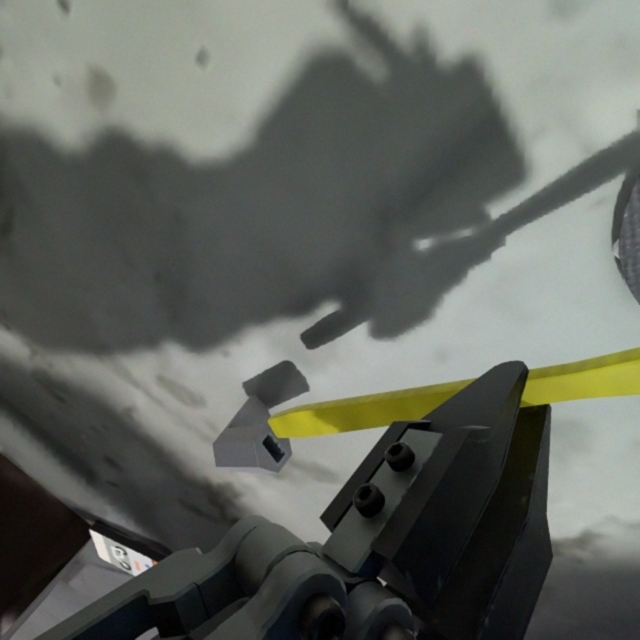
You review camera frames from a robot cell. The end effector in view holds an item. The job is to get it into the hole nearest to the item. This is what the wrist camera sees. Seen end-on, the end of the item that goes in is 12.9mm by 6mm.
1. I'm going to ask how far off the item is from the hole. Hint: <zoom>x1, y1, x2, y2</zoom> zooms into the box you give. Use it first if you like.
<zoom>220, 340, 370, 490</zoom>
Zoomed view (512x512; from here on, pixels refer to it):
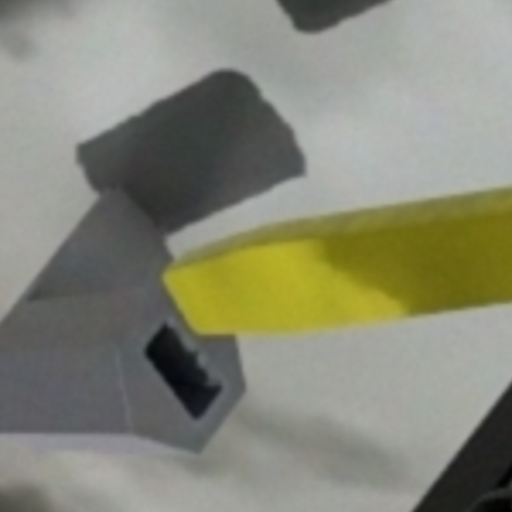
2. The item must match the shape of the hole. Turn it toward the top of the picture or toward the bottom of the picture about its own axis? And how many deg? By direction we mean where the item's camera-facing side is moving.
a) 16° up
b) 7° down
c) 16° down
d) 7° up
b
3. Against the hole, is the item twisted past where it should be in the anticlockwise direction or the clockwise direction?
clockwise
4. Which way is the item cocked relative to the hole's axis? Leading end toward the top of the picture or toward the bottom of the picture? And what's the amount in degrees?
1° down
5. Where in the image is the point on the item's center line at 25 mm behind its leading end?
[310, 274]
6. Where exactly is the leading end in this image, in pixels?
[189, 291]
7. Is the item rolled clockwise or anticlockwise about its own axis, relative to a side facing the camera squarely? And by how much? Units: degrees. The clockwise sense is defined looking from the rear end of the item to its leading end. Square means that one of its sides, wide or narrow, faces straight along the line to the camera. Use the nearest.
29° anticlockwise
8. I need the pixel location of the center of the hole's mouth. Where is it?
[184, 368]
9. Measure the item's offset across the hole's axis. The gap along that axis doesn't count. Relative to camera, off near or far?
Near
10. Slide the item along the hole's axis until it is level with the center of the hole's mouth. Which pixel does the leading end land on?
[119, 300]
